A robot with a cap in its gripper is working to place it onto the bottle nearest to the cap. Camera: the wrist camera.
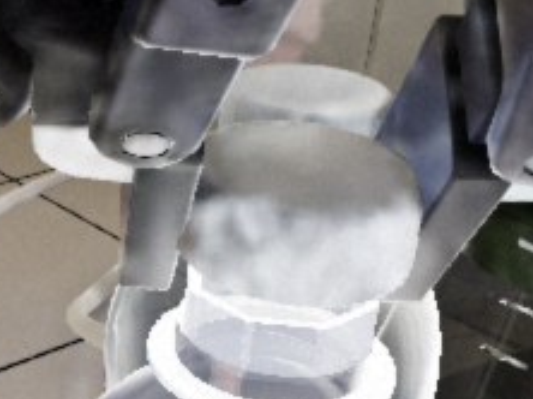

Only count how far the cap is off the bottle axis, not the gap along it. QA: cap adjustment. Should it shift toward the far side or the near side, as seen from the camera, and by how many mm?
Near side, 4 mm

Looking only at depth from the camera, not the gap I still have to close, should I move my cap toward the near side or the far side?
Toward the near side.

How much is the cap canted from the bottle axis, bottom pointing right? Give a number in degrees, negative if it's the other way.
-0.8

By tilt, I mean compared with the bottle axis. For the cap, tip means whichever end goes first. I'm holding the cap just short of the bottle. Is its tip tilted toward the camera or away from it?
Away from the camera.

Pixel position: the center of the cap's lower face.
(290, 246)

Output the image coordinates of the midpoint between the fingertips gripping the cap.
(267, 229)

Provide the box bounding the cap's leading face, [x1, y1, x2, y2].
[172, 191, 411, 310]

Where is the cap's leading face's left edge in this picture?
(173, 227)

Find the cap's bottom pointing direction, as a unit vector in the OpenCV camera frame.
[-0.04, 0.84, 0.54]

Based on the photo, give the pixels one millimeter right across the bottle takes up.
8.1

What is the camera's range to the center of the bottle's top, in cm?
15.2 cm

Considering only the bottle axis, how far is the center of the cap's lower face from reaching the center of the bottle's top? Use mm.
3 mm

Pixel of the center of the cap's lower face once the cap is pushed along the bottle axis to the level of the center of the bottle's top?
(286, 267)

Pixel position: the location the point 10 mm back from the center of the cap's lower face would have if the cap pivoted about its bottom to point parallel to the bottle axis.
(301, 172)
